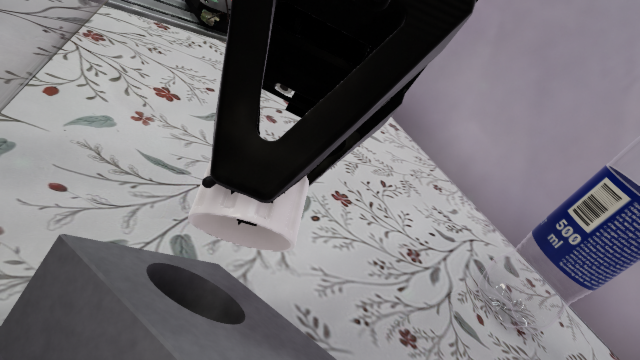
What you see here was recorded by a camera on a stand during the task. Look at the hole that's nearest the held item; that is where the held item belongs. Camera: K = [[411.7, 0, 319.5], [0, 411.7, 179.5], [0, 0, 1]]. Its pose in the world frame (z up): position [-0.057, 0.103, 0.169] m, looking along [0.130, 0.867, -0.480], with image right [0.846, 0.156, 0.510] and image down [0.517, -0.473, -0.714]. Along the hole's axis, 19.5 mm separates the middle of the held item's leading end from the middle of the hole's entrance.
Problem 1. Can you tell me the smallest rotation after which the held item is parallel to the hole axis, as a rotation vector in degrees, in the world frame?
[22, 11, -7]

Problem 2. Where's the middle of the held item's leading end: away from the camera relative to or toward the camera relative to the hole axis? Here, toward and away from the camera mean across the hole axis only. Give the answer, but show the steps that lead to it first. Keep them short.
Leading end at [241, 234], hole at [197, 292]
Gap along the axis ≈ 19.5 mm
Pushed straight in, it lands at [201, 299]
Its miss has a component of 5.0 px toward the camera
Scale that way ≈ 1.26 px/mm
Offset = 5.0 / 1.26 = 4.0 mm
Final answer: toward

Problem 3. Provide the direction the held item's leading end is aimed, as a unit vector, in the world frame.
[0.23, -0.80, -0.55]

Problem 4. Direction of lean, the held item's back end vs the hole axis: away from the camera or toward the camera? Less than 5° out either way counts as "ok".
away

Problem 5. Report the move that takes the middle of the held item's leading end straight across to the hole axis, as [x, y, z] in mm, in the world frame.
[-1.8, 3.4, -2.2]

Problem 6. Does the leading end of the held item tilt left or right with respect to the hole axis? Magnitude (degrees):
14° right

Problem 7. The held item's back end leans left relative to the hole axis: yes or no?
yes

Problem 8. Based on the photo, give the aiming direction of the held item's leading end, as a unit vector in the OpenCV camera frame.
[-0.21, 0.89, -0.40]

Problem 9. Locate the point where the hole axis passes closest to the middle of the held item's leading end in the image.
[236, 228]

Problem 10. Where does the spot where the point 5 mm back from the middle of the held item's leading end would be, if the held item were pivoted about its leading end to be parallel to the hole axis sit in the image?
[251, 217]
